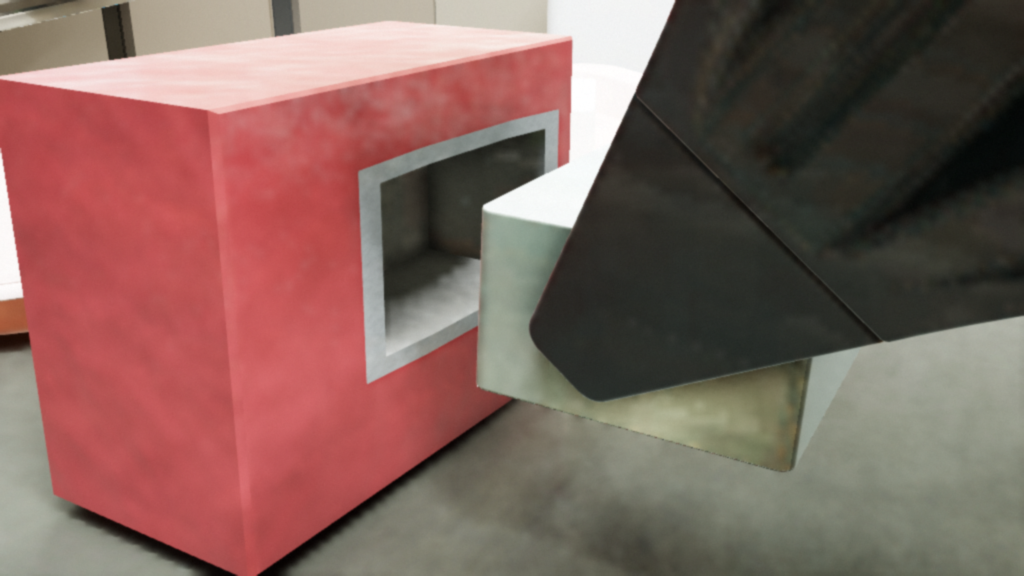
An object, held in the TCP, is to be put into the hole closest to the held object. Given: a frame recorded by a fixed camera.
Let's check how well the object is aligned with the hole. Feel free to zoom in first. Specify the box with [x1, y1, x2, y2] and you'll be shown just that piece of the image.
[170, 70, 660, 560]
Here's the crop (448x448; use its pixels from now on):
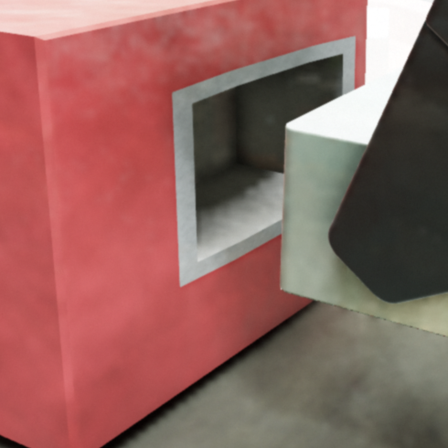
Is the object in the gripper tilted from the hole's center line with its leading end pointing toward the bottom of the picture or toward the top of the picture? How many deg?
up, 0.7°
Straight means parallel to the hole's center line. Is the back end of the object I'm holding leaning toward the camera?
No.
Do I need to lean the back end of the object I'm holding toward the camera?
Yes.
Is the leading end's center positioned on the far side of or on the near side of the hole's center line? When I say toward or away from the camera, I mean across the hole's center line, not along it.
near side
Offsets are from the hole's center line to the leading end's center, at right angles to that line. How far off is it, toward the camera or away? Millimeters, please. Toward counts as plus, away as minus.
+8.4 mm
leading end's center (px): (344, 167)
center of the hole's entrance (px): (276, 149)
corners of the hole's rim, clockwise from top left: (192, 100), (343, 51), (340, 187), (197, 264)
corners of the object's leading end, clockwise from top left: (280, 126), (403, 65), (392, 197), (274, 289)
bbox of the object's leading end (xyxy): [274, 65, 403, 289]
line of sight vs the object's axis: 66.9°
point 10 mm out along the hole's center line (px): (332, 160)
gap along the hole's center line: 16.8 mm
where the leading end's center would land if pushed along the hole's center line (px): (244, 147)
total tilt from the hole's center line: 5.3°
